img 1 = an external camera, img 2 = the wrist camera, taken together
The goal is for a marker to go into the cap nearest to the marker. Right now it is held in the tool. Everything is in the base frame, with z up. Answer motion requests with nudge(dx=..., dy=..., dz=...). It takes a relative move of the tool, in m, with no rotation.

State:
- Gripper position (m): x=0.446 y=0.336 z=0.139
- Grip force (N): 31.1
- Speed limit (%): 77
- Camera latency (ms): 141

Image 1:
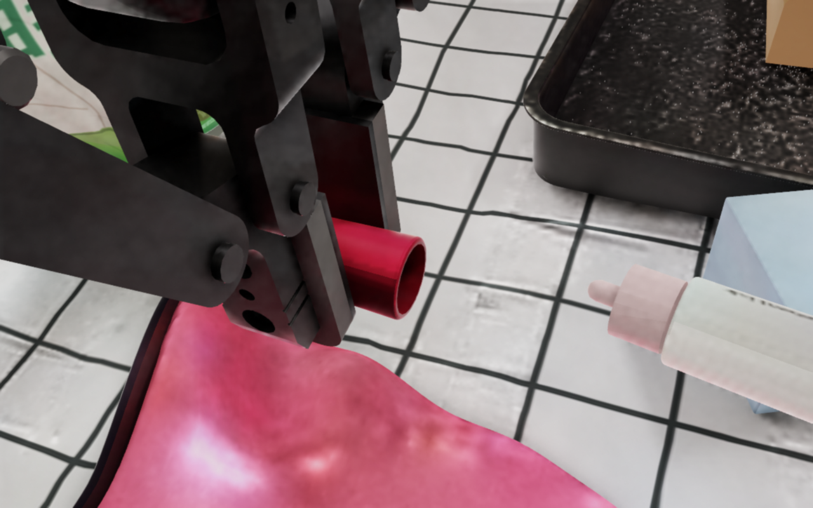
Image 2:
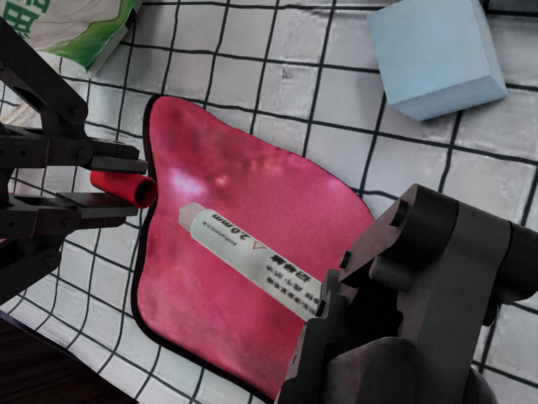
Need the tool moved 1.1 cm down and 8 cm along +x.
nudge(dx=0.080, dy=0.000, dz=-0.011)
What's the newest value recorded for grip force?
31.1 N
